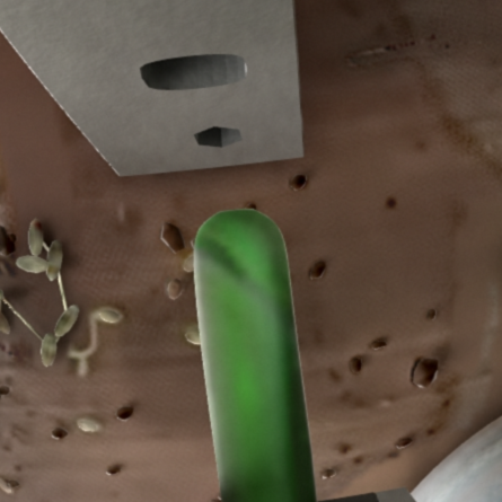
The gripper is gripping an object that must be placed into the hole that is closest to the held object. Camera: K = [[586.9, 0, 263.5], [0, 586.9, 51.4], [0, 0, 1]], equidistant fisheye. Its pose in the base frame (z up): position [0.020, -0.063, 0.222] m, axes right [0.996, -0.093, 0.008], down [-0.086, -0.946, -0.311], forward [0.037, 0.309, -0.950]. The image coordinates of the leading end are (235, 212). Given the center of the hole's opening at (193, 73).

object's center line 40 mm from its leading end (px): (258, 451)
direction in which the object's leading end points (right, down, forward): [-0.10, -0.84, 0.54]
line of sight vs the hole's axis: 59.3°
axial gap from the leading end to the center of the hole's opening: 30.9 mm
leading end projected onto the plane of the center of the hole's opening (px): (224, 57)
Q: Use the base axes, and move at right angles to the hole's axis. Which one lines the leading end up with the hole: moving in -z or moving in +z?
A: -z
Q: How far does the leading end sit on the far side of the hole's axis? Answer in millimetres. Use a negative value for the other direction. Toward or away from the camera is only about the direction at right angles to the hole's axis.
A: -5.2
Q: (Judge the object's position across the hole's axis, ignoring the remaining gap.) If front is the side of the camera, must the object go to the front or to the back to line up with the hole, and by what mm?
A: To the back, 5.2 mm.
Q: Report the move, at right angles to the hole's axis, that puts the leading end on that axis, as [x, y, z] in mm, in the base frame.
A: [-6.5, -1.2, -4.6]
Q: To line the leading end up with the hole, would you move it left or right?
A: left
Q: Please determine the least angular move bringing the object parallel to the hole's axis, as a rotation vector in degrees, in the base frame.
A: [1, 0, 0]
